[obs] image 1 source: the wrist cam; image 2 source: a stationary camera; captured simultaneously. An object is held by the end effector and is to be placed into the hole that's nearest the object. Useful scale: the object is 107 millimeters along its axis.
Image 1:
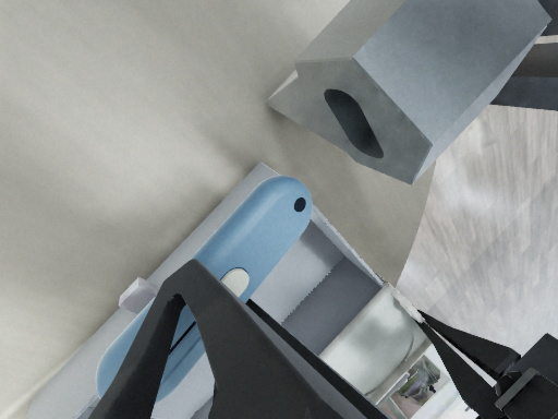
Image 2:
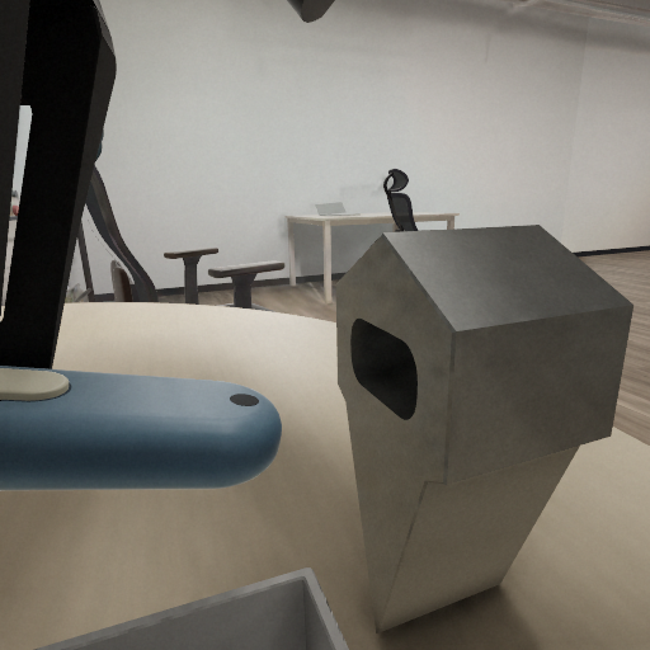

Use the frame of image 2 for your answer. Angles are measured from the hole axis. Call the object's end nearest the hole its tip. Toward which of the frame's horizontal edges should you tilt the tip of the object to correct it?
Toward the top edge

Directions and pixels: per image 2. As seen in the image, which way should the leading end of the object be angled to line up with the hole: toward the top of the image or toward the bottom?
top

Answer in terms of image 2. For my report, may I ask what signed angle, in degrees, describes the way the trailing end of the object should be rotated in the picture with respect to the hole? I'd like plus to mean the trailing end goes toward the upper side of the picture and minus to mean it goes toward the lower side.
-13°

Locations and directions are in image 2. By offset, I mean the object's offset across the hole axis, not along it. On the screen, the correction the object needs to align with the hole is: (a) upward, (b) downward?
(a) upward

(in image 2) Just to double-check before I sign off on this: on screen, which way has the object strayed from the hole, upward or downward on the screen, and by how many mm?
Downward, 11.3 mm

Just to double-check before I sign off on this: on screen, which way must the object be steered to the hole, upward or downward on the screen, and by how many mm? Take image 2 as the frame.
Upward, 11.3 mm

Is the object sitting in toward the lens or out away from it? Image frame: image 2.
in

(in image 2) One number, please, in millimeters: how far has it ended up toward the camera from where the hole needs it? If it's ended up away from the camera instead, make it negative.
+3.1 mm
